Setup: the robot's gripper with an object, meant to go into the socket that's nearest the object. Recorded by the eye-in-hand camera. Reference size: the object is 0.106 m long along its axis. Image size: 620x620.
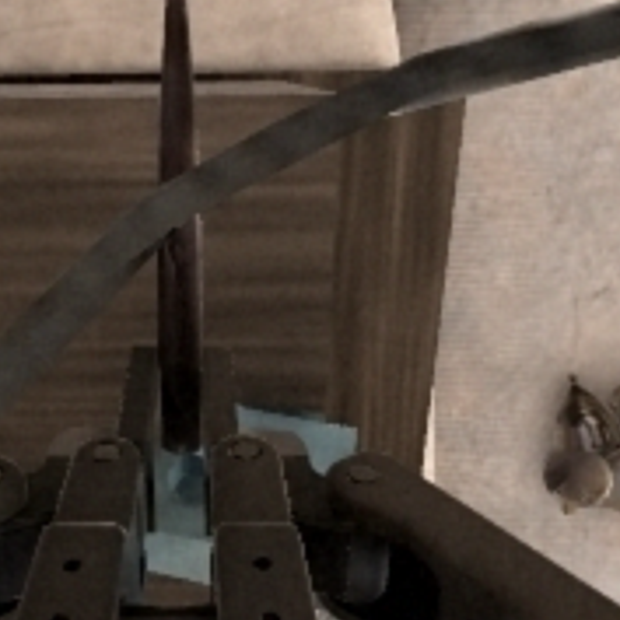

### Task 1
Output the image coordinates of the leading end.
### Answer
(181, 440)

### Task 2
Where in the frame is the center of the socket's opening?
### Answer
(197, 478)

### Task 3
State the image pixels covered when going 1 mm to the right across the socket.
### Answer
3.9

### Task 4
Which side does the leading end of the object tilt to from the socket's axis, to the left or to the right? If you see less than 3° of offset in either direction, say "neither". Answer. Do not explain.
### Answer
neither

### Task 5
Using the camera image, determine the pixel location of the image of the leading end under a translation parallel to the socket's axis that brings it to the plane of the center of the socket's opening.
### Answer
(183, 496)

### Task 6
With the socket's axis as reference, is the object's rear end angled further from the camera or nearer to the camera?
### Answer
further

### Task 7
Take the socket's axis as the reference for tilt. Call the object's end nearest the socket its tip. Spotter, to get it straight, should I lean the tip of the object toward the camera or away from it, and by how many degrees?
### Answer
Away from the camera, 19°

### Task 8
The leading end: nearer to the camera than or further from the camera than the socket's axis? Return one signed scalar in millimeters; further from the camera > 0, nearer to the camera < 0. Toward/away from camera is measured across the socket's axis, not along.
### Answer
-5

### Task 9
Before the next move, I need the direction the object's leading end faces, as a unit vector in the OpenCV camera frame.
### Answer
[0.01, 0.88, 0.47]
